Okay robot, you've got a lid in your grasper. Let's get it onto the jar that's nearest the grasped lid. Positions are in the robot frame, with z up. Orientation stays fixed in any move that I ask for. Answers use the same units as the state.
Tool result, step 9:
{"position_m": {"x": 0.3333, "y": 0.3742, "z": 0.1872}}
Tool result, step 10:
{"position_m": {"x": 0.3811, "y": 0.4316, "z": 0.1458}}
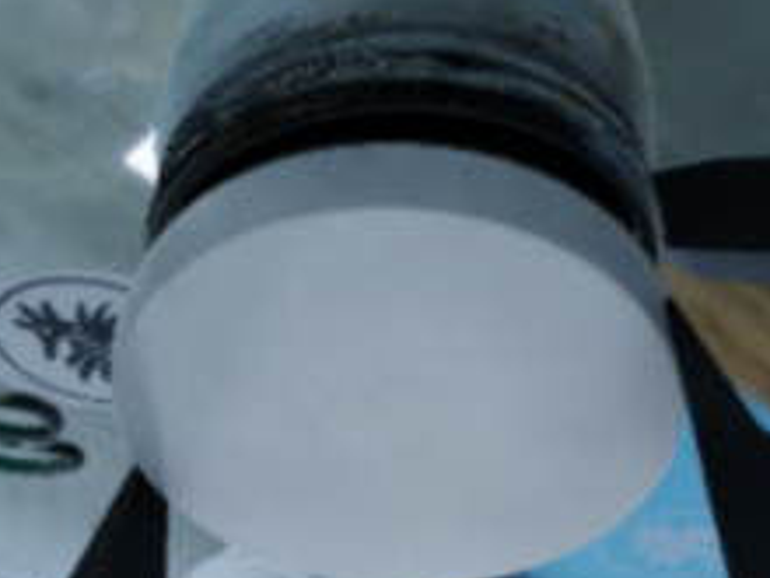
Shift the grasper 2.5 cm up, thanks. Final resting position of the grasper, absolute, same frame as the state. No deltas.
{"x": 0.3811, "y": 0.4316, "z": 0.1708}
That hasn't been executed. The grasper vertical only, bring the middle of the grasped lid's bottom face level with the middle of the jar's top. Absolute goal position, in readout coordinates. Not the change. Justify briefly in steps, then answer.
Now at {"x": 0.3811, "y": 0.4316, "z": 0.1458}
Move by {"x": 0.0000, "y": 0.0000, "z": -0.0161}
x: 0.3811 + 0.0000 = 0.3811
y: 0.4316 + 0.0000 = 0.4316
z: 0.1458 - 0.0161 = 0.1297
So: {"x": 0.3811, "y": 0.4316, "z": 0.1297}
